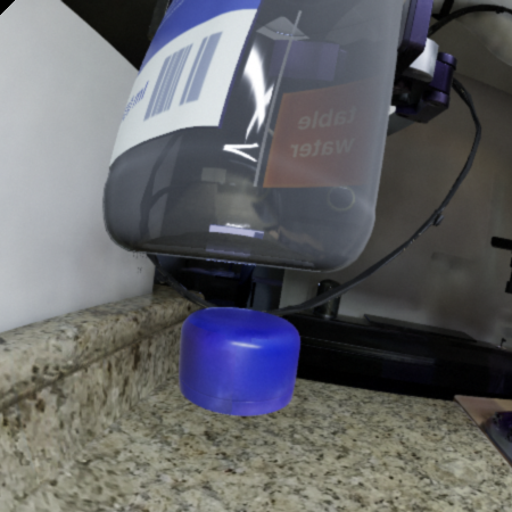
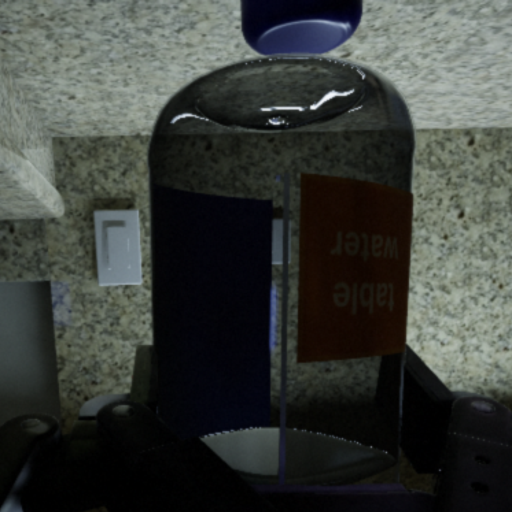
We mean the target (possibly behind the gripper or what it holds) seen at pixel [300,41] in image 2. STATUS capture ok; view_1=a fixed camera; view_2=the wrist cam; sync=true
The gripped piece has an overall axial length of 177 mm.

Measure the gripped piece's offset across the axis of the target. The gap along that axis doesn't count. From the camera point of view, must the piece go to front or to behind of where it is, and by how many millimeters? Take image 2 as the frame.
To behind, 2 mm
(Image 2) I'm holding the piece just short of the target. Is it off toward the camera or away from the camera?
It's off toward the camera.
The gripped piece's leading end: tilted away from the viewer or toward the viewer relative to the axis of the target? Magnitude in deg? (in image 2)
away, 1.0°
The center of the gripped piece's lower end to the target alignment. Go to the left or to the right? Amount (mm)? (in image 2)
right, 6 mm
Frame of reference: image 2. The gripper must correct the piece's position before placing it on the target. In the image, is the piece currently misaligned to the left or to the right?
To the left
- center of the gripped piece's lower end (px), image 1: [228, 260]
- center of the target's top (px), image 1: [243, 316]
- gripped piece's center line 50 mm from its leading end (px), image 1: [263, 82]
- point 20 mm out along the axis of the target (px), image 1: [255, 236]
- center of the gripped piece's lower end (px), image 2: [278, 95]
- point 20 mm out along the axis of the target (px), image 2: [300, 123]
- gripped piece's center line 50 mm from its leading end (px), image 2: [275, 288]
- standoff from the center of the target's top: 13 mm
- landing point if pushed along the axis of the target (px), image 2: [277, 40]
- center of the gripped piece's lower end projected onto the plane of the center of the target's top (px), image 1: [221, 311]
